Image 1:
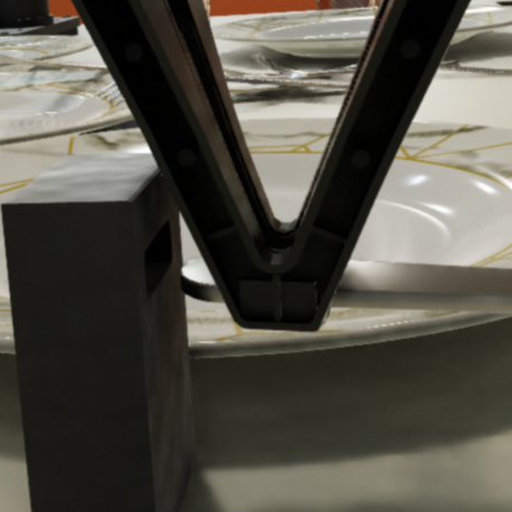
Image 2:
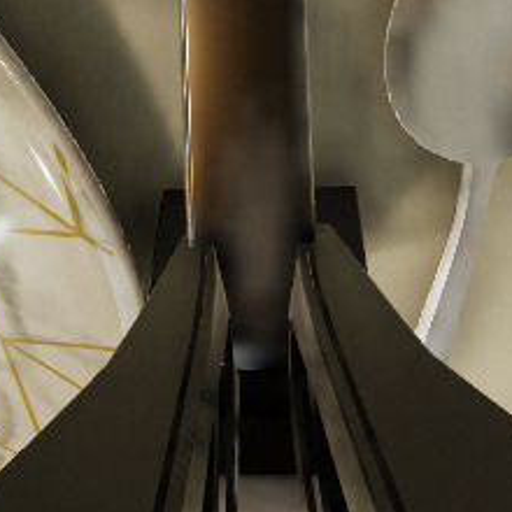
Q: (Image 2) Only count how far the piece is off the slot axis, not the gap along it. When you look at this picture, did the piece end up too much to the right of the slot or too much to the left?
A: left
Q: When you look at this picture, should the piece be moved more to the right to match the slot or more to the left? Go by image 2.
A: right
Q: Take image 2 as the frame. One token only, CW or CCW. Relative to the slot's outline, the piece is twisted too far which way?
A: CCW
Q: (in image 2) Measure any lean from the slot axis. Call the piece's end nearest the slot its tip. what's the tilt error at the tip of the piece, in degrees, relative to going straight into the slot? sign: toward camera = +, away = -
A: +3°
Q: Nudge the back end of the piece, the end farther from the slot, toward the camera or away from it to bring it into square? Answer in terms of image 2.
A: Toward the camera
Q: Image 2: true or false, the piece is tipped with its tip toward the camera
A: true
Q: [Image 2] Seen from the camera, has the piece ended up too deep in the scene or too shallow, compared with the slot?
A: Too deep
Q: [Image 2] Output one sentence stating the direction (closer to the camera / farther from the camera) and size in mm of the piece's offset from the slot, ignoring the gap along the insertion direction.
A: The piece is 3.9 mm farther from the camera.
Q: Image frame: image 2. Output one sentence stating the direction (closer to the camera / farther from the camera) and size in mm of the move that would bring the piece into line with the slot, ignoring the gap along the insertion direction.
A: Move it 3.9 mm closer to the camera.
